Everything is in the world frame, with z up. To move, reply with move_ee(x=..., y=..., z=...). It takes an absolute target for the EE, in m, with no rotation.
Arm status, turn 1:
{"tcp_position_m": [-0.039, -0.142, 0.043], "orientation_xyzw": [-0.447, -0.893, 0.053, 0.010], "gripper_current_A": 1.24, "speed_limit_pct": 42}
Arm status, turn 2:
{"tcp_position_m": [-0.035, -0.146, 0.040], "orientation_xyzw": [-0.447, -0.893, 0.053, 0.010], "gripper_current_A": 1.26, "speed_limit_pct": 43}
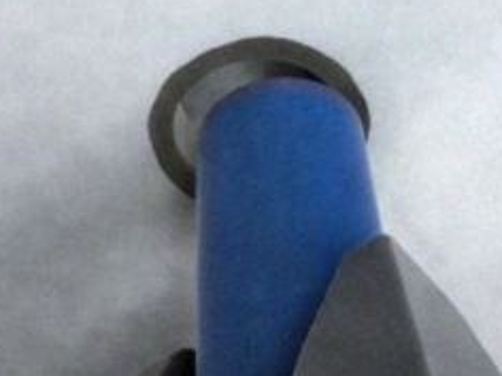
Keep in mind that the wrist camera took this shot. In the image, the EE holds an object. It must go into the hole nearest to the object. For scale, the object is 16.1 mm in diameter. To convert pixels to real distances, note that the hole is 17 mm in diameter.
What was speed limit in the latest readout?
43%
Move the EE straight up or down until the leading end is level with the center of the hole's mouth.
move_ee(x=-0.035, y=-0.146, z=0.037)
